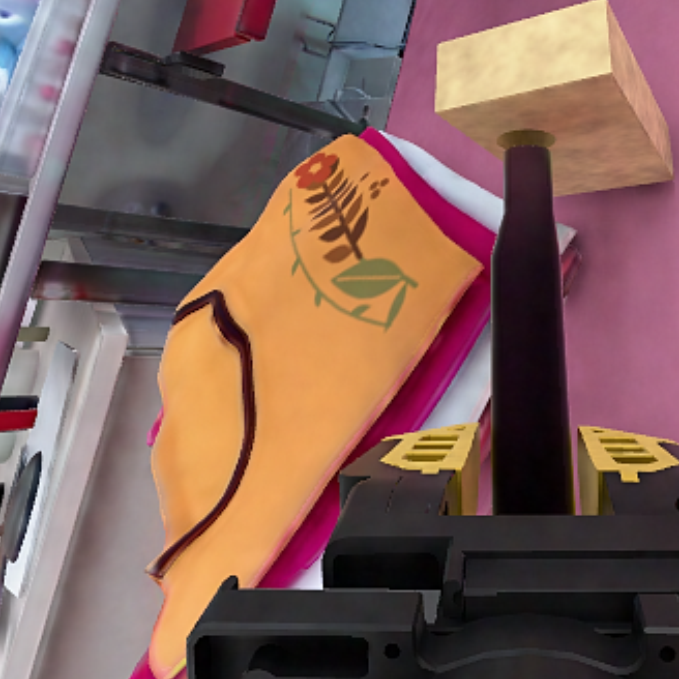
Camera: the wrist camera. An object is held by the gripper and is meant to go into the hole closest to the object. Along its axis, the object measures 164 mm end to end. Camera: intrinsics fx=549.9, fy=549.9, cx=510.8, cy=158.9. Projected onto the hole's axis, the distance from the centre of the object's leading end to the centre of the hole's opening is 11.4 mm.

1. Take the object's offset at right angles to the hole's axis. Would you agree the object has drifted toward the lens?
Yes
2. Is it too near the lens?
Yes
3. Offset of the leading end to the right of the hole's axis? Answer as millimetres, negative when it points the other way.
0.4
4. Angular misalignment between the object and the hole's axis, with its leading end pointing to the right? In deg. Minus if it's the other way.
1
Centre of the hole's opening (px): (526,141)
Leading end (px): (527,152)
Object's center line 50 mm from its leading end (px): (527,291)
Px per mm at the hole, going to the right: 2.5
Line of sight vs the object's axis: 69 deg
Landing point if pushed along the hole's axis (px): (526,123)
